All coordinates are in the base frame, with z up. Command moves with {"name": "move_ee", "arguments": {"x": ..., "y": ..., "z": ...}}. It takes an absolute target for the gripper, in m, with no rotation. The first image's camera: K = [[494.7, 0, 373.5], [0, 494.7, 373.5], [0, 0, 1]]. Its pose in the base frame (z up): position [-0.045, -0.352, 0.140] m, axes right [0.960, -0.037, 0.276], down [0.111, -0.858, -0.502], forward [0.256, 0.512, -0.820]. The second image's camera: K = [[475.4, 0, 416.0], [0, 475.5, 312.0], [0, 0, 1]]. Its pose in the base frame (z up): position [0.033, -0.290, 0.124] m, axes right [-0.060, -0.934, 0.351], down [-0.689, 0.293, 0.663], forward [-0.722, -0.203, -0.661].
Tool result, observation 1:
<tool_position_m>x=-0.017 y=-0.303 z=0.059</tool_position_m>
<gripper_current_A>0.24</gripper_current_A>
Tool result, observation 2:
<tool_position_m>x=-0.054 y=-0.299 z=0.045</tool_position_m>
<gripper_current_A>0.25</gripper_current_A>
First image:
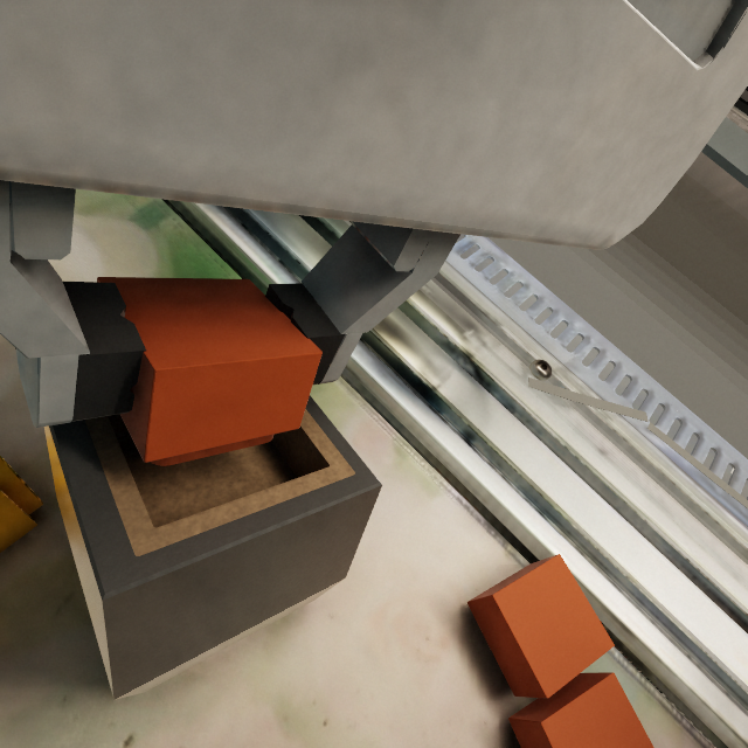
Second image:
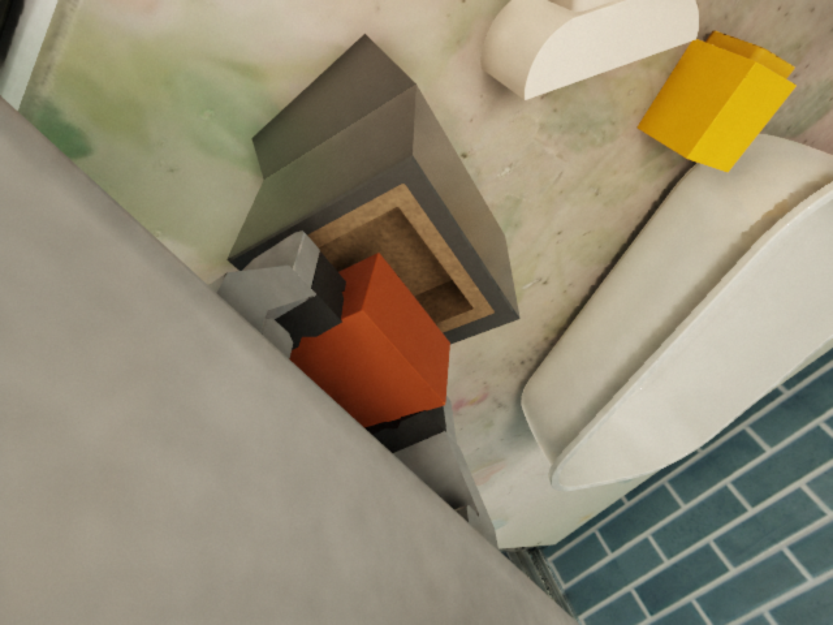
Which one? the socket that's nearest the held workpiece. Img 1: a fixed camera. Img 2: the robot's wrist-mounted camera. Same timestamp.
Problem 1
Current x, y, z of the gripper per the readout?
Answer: x=-0.054 y=-0.299 z=0.045

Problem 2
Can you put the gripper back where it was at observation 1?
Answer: {"name": "move_ee", "arguments": {"x": -0.017, "y": -0.303, "z": 0.059}}

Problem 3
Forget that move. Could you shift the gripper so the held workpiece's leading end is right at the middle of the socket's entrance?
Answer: {"name": "move_ee", "arguments": {"x": -0.049, "y": -0.302, "z": 0.044}}
